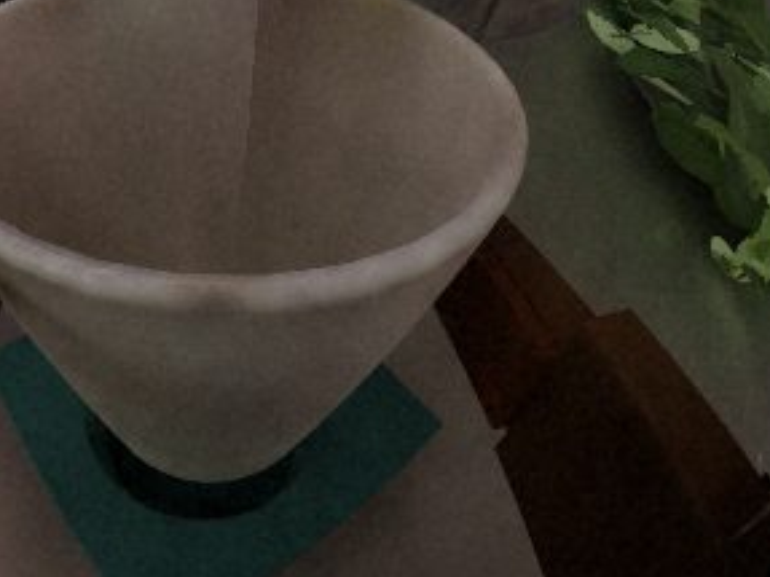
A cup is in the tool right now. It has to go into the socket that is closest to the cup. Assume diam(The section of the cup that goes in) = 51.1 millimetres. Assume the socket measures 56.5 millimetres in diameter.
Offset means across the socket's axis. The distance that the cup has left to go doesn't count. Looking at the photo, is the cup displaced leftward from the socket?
No
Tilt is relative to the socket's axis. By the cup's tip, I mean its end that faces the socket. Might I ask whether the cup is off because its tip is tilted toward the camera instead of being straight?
Yes
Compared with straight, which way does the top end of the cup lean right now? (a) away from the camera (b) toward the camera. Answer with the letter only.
a
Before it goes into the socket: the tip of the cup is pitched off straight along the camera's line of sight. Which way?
Toward the lens
